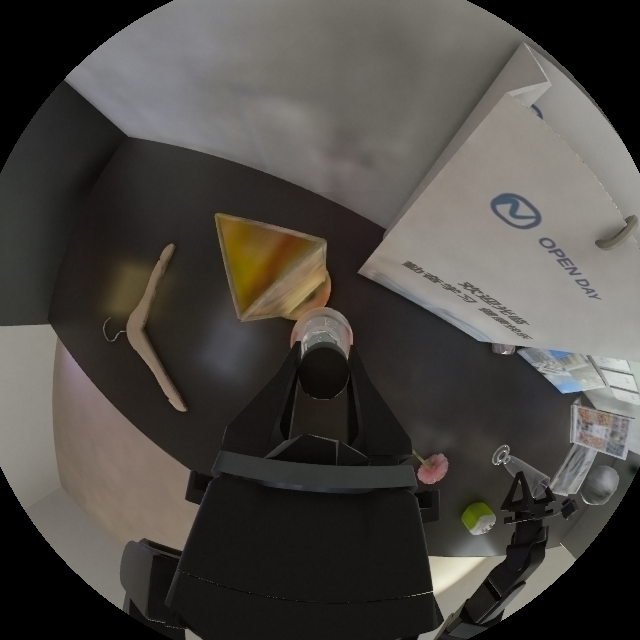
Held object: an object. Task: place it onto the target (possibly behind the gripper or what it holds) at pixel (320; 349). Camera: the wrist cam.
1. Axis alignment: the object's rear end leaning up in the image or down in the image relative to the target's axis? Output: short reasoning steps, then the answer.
Leading end at (323, 367)
10 mm back along its center line: (323, 372)
If it were straight, that would be at (323, 370)
The difference has a component of 1.5 px down in the image
At about 1.65 px/mm, that's 1.5 / 1.65 = 0.9 mm
Its rear end leans asin(0.9 / 10) = 5° that way, so its leading end points up in the image
=> Down

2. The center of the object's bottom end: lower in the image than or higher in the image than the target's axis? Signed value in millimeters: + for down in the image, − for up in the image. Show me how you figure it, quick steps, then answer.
Leading end at (323, 367), target at (320, 349)
Gap along the axis ≈ 30.8 mm
Pushed straight on, it lands at (324, 358)
Its miss has a component of 9.1 px down in the image
Scale that way ≈ 1.31 px/mm
Offset = 9.1 / 1.31 = 6.9 mm
=> 6.9

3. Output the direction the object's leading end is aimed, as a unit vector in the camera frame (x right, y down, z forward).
[0.03, -0.11, 0.99]

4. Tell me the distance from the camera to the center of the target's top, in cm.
18.2 cm

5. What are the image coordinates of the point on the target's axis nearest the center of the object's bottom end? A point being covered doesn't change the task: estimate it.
(319, 356)
